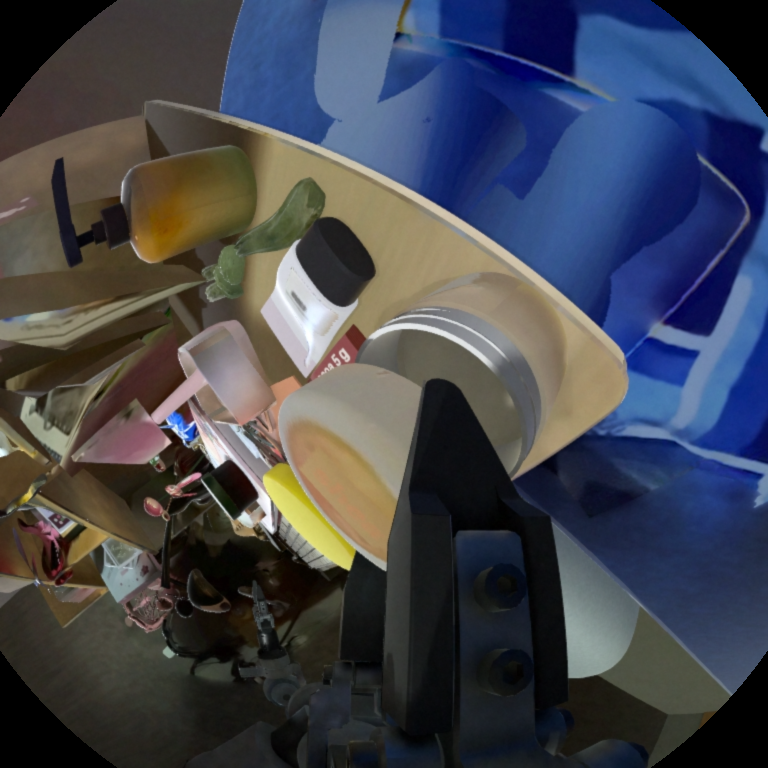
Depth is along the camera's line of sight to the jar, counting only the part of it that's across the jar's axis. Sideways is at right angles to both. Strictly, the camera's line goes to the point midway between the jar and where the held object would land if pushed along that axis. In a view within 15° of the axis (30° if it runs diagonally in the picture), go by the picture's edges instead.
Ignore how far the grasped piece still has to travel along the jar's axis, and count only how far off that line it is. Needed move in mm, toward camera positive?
6.6 mm
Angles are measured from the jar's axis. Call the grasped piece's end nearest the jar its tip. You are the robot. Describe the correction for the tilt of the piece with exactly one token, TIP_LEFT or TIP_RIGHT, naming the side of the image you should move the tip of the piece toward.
TIP_LEFT
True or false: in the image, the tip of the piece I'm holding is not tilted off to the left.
True
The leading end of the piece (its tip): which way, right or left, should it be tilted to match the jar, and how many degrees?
Left, 3°
